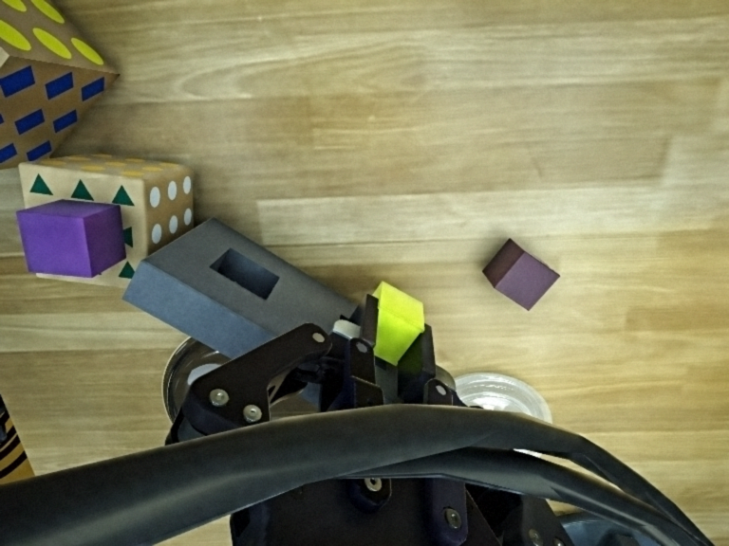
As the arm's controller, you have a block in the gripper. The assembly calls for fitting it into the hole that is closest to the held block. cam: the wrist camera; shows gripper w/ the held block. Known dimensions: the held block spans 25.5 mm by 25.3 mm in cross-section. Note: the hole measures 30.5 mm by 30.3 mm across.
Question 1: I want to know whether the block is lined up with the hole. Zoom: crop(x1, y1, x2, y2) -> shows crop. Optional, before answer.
crop(310, 260, 450, 400)
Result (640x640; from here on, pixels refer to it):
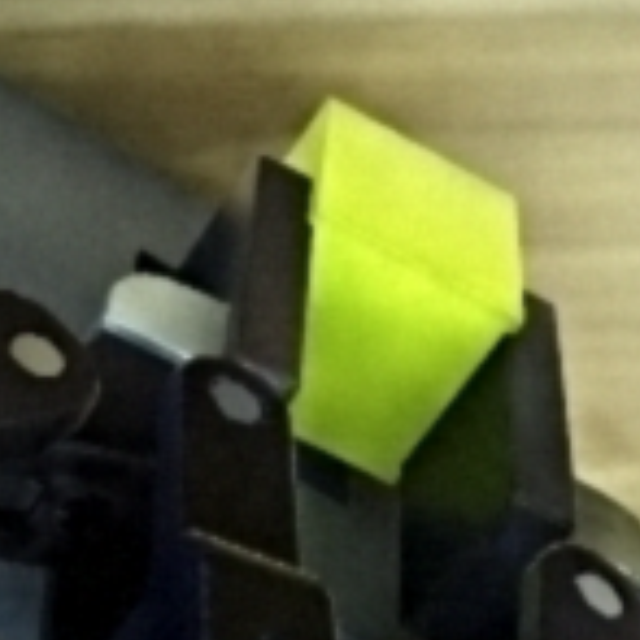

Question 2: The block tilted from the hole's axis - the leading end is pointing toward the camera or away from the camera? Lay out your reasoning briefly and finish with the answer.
Leading end at (300, 368)
20 mm back along its center line: (392, 244)
If it were straight, that would be at (401, 239)
The difference has a component of 8.2 px toward the camera
At about 2.99 px/mm, that's 8.2 / 2.99 = 2.7 mm
Its back end leans asin(2.7 / 20) = 8° that way, so its leading end points away from the camera
=> away

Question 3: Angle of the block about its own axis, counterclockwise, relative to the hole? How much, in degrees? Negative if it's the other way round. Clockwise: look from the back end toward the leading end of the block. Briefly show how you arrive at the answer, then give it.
Across its leading end, its midline runs from (205, 318) to (395, 417)
Matched to the hole, that would run from (205, 318) to (395, 417)
So it's rolled about 0°
=> 0

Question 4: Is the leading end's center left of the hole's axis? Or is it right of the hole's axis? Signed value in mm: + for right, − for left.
5.5

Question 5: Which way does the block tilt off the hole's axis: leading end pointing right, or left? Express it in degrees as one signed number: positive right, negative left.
2

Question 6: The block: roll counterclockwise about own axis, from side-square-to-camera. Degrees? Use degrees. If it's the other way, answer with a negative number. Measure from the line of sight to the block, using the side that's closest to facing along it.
17
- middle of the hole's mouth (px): (238, 371)
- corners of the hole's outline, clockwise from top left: (138, 247), (341, 369), (349, 509), (117, 373)
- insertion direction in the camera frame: [-0.56, 0.77, 0.30]
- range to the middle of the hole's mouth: 22.1 cm
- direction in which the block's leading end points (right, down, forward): [-0.49, 0.76, 0.43]
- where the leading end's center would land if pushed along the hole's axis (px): (275, 401)
